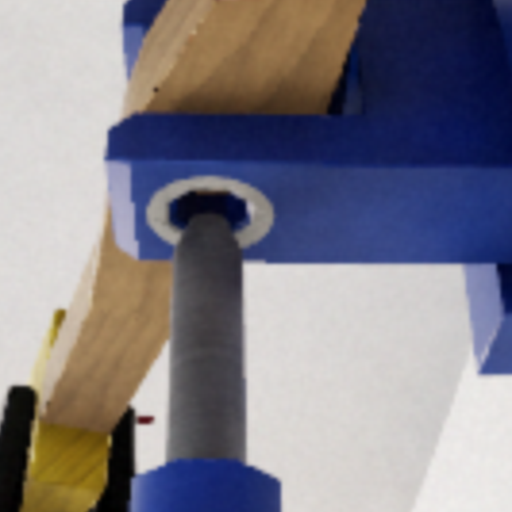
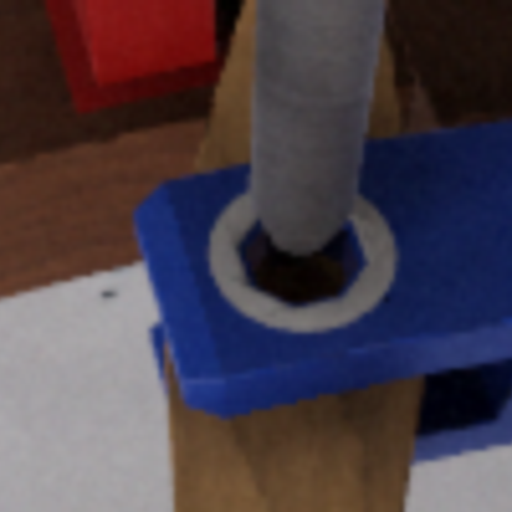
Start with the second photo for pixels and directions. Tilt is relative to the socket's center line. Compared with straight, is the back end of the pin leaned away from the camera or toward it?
Away from the camera
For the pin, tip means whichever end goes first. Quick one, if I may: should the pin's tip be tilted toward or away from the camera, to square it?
Away
